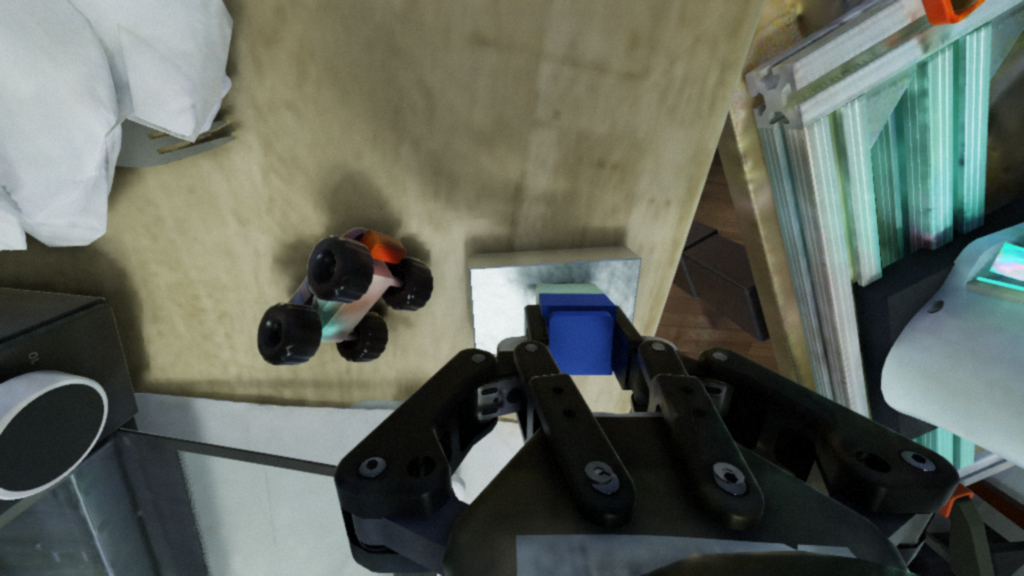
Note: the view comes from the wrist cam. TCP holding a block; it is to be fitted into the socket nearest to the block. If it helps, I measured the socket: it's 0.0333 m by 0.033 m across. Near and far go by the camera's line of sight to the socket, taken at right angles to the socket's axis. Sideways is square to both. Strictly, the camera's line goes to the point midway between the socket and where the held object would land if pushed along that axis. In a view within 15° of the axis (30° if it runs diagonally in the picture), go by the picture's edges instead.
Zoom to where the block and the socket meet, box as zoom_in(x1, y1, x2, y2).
zoom_in(440, 250, 620, 430)
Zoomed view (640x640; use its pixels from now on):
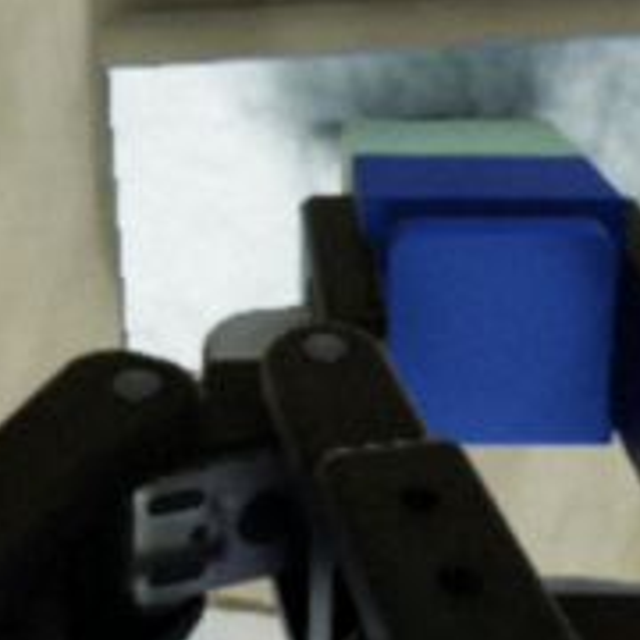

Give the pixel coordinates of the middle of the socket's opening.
(403, 214)

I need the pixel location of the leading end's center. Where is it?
(444, 221)

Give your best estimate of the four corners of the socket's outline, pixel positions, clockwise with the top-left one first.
(298, 123), (512, 109), (500, 297), (299, 313)

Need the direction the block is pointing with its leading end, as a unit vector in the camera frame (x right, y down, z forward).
[-0.01, -0.23, 0.97]

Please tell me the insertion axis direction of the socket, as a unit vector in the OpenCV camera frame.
[-0.12, -0.40, 0.91]

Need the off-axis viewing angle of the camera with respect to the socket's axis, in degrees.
30°

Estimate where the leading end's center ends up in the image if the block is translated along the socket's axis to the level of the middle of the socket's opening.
(432, 199)

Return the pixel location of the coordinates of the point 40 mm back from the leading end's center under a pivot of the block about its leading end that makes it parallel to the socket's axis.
(527, 372)

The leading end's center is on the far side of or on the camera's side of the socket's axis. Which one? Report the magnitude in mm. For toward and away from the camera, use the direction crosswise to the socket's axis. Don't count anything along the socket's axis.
0.0 mm

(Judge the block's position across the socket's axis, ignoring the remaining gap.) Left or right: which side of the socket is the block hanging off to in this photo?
right

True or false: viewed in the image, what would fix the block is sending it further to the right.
False

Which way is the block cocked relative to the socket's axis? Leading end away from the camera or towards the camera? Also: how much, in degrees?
away, 12°

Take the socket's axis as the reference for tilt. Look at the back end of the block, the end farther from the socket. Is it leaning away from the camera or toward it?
Toward it
